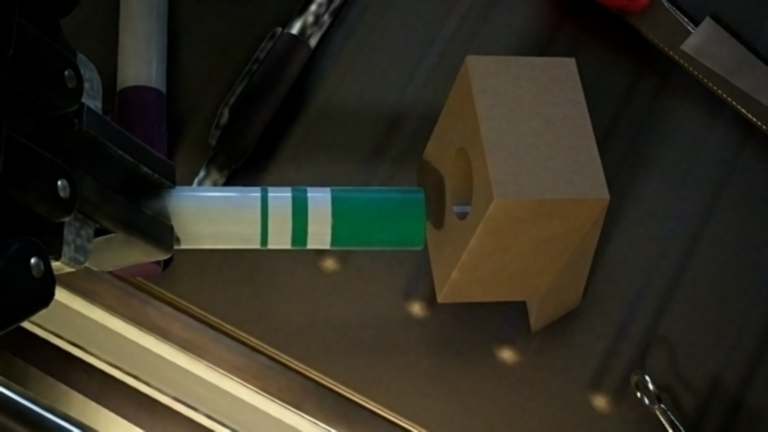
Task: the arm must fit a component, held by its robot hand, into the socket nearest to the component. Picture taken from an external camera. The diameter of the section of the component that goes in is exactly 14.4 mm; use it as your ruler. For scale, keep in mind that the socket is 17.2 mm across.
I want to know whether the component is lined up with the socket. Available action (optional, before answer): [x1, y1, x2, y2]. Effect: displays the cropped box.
[220, 0, 540, 320]
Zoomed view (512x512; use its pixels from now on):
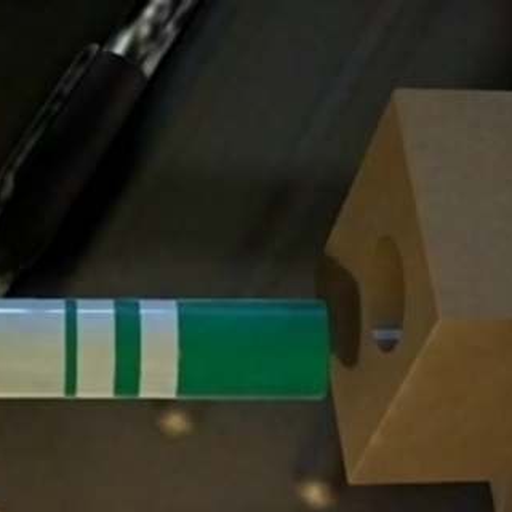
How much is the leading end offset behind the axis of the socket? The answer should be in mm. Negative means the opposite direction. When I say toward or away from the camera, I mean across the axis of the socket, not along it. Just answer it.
6
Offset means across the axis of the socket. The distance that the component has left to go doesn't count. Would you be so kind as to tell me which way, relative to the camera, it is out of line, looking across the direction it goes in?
Away from the camera
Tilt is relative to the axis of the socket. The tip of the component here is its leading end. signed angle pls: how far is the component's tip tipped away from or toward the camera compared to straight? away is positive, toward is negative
-8°
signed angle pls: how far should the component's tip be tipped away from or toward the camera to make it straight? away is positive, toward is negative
+8°
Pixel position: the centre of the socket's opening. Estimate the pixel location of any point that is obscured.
(386, 294)
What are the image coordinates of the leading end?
(323, 349)
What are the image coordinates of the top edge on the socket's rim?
(385, 234)
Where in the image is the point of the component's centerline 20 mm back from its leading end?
(187, 348)
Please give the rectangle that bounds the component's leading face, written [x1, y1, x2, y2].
[316, 300, 330, 398]
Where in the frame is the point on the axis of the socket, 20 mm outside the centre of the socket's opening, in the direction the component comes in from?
(252, 294)
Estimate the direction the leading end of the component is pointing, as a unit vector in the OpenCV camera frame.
[0.99, 0.01, 0.11]
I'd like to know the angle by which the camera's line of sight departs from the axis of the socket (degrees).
72
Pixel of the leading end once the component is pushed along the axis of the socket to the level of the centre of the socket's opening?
(373, 349)
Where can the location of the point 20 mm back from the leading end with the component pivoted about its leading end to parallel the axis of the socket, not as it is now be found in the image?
(190, 351)
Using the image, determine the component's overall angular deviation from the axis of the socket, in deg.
8
